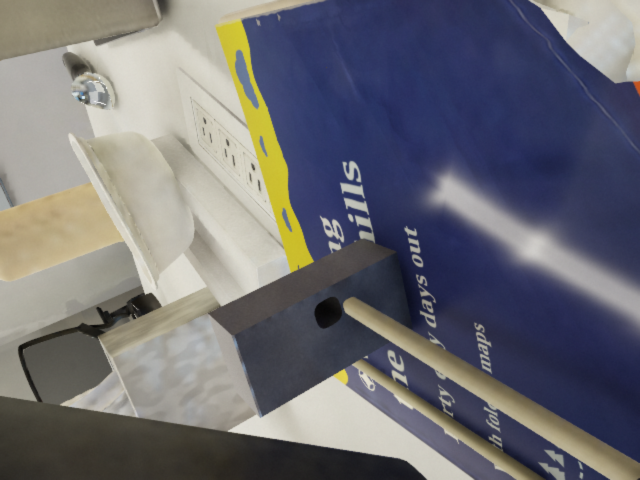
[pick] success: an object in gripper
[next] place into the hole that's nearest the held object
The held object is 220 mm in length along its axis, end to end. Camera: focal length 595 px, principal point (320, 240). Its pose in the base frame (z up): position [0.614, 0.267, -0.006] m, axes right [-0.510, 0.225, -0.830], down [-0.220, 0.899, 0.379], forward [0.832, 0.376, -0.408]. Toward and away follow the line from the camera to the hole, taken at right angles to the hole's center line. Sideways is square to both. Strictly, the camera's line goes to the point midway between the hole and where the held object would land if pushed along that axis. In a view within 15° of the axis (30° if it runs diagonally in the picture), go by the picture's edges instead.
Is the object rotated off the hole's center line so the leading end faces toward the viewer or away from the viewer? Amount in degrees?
6 degrees away

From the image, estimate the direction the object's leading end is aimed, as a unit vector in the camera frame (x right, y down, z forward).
[-0.43, -0.19, 0.88]

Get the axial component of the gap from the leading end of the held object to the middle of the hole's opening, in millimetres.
8

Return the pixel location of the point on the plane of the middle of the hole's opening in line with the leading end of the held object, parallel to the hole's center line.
(337, 297)

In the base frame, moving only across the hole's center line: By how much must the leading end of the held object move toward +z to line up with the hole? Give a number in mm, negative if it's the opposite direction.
4

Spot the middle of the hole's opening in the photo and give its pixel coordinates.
(328, 312)

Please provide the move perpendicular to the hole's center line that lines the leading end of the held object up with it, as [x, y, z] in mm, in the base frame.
[0.0, 3.7, 4.5]

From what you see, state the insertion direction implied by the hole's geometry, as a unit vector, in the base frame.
[1.00, 0.00, 0.00]

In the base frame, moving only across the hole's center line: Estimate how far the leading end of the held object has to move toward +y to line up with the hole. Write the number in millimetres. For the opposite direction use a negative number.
4

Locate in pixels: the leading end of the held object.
(350, 305)

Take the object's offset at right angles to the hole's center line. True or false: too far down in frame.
False

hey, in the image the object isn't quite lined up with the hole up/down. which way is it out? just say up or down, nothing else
up

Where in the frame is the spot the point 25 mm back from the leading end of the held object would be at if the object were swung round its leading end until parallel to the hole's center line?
(398, 332)
